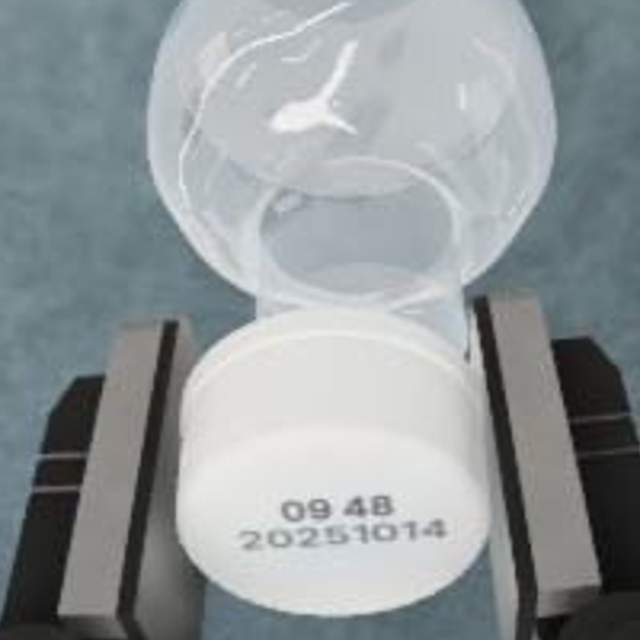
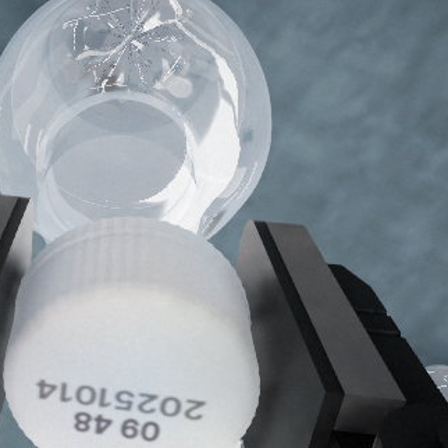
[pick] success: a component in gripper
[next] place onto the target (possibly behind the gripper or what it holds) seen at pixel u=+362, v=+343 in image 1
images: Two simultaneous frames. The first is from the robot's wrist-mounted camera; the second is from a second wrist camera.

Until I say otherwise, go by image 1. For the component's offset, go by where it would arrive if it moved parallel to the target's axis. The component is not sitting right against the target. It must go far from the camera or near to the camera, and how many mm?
Far from the camera, by 7 mm.

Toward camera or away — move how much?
7 mm away from the camera.

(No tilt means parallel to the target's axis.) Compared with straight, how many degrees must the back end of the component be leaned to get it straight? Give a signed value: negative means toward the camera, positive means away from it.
+2°

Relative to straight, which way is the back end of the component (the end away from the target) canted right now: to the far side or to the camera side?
Camera side

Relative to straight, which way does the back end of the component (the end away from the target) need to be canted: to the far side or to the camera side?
Far side

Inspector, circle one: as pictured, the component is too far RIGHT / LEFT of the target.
Left

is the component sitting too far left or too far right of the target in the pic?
too far left

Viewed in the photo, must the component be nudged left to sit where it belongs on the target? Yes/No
No
